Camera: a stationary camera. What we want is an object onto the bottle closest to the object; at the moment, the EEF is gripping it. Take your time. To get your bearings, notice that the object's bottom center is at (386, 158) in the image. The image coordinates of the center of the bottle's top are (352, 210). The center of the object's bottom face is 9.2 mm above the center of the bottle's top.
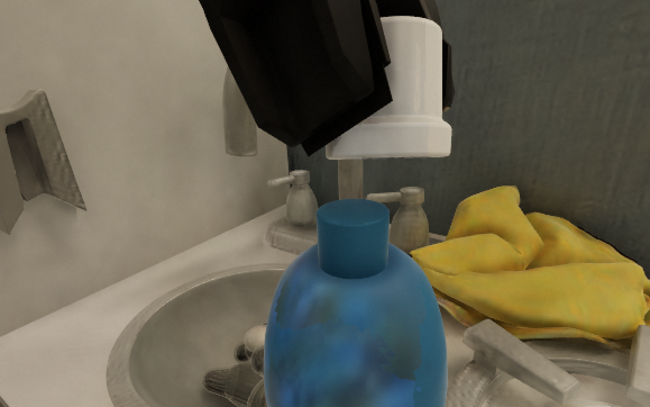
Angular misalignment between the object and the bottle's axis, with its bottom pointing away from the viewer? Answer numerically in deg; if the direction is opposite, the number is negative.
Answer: -14

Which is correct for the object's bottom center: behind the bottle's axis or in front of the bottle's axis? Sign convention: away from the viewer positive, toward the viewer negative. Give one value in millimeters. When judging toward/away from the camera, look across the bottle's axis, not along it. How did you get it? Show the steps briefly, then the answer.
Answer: Bottom at (386, 158), bottle at (352, 210)
Gap along the axis ≈ 9.2 mm
Pushed straight on, it lands at (384, 199)
Its miss has a component of 10.1 px away from the viewer
Scale that way ≈ 1.61 px/mm
Offset = 10.1 / 1.61 = 6.3 mm
=> 6.3

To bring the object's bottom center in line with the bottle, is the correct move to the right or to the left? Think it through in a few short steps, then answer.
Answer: Bottom at (386, 158), bottle at (352, 210)
Gap along the axis ≈ 9.2 mm
Pushed straight on, it lands at (384, 199)
Its miss has a component of 32.1 px to the right
Scale that way ≈ 4.66 px/mm
Offset = 32.1 / 4.66 = 6.9 mm
=> Left
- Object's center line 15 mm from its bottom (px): (388, 80)
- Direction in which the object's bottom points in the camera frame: [0.02, 0.97, 0.25]
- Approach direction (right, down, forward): [0.04, 0.88, 0.48]
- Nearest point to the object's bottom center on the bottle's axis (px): (352, 166)
